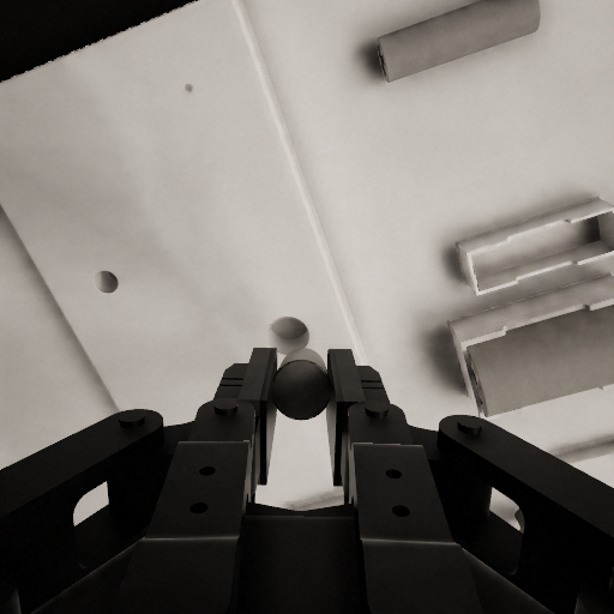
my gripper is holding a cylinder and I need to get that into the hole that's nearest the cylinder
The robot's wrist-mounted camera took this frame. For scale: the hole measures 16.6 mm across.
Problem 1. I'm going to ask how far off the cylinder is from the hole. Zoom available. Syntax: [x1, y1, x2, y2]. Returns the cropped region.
[160, 260, 440, 540]
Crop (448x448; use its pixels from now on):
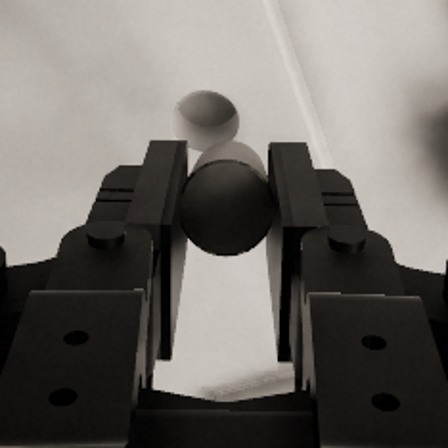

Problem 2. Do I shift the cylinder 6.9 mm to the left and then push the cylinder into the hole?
No. Tilt the cylinder's back end 24.2° away from the viewer, pivoting on its leading end. Then make that move, and guide it straight in.

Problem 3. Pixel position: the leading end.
[229, 176]

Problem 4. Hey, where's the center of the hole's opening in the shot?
[204, 121]

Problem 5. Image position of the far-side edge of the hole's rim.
[202, 151]

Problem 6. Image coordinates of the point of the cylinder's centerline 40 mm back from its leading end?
[227, 200]

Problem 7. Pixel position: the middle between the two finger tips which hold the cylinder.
[226, 206]

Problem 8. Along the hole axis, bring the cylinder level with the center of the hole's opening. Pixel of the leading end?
[232, 123]

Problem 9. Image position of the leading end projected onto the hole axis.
[198, 174]

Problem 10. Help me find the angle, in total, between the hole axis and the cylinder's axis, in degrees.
24.2°
